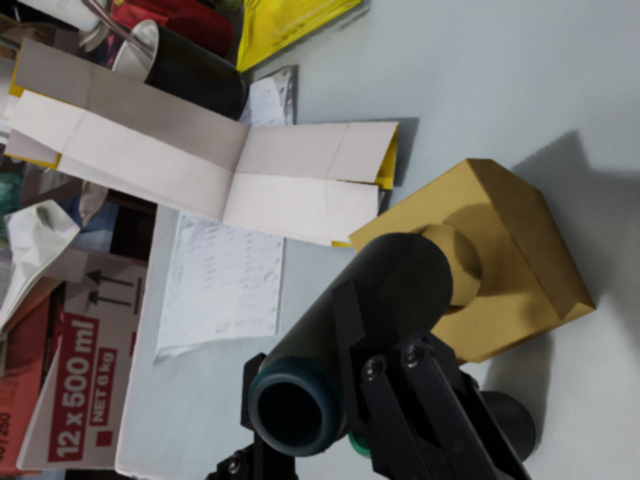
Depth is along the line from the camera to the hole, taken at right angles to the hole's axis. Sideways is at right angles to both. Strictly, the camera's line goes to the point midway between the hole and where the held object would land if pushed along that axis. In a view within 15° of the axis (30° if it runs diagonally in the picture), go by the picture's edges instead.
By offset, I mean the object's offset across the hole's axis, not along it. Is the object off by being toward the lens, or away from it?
Toward the lens, 4.1 mm.

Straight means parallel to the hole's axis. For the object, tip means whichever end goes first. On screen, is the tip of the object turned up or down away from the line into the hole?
up

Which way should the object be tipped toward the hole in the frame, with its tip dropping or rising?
dropping

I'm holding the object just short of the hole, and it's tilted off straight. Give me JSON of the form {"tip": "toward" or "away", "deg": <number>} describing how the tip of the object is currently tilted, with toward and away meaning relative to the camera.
{"tip": "away", "deg": 6}

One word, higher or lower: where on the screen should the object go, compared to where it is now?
lower

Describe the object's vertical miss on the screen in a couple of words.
Too far up
